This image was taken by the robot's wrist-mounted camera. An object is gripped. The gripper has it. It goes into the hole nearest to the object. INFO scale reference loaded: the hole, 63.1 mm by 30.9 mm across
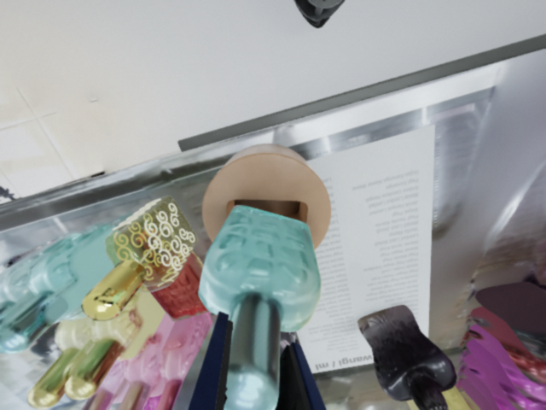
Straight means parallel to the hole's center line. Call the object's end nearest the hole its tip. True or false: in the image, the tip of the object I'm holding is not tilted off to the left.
True
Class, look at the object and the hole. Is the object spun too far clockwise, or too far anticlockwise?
clockwise
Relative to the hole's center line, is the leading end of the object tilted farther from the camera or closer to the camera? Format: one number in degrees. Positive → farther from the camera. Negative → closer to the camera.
1
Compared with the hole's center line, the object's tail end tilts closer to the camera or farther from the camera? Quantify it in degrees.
Closer, 1 deg
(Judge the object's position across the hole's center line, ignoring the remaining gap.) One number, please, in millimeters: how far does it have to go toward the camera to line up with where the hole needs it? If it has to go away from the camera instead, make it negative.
+5.5 mm
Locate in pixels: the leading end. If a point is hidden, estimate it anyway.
(268, 228)
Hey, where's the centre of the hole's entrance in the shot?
(267, 218)
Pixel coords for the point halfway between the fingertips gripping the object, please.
(244, 363)
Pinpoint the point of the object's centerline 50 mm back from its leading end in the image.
(262, 271)
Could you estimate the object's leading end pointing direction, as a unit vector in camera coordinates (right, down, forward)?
[0.05, -0.37, 0.93]
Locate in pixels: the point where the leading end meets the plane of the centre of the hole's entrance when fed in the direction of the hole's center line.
(268, 224)
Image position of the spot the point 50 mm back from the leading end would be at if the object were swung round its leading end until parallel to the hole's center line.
(268, 272)
